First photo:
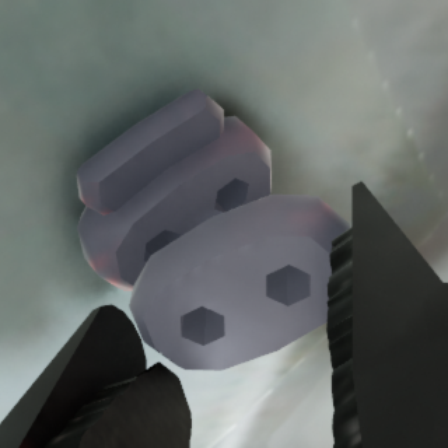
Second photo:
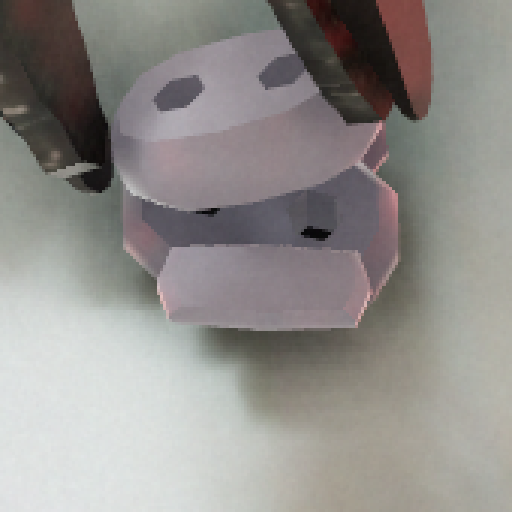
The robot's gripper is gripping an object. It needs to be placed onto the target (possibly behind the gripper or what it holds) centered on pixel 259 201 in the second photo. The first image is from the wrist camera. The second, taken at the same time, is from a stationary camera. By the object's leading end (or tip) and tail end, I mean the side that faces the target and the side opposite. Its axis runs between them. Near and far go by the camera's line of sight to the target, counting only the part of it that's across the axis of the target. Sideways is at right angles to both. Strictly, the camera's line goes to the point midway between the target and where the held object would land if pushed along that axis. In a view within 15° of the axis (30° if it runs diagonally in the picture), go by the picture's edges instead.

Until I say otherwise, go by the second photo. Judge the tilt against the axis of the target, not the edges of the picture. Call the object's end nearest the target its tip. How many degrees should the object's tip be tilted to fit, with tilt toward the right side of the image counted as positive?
-21°
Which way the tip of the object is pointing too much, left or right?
It points too much to the right.
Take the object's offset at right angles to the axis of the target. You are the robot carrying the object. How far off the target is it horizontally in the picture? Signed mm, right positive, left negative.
+1 mm
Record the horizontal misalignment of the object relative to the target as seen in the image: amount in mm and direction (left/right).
1 mm right
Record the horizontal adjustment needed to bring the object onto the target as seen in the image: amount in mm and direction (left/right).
1 mm left
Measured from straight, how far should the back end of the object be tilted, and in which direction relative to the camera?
30°, toward the camera
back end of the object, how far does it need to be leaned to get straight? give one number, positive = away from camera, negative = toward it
-30°
